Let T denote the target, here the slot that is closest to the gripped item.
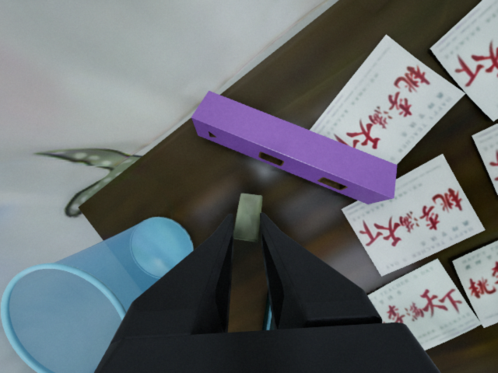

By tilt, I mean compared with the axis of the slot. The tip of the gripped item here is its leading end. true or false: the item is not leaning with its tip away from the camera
false

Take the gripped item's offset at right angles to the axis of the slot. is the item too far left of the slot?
yes

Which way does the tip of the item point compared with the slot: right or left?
Left

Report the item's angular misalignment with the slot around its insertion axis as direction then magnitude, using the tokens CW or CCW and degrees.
CCW 9

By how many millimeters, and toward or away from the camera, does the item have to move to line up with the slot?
4.0 mm toward the camera.

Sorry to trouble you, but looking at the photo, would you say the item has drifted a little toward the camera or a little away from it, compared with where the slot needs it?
away

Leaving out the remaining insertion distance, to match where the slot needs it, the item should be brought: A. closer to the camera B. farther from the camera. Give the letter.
A
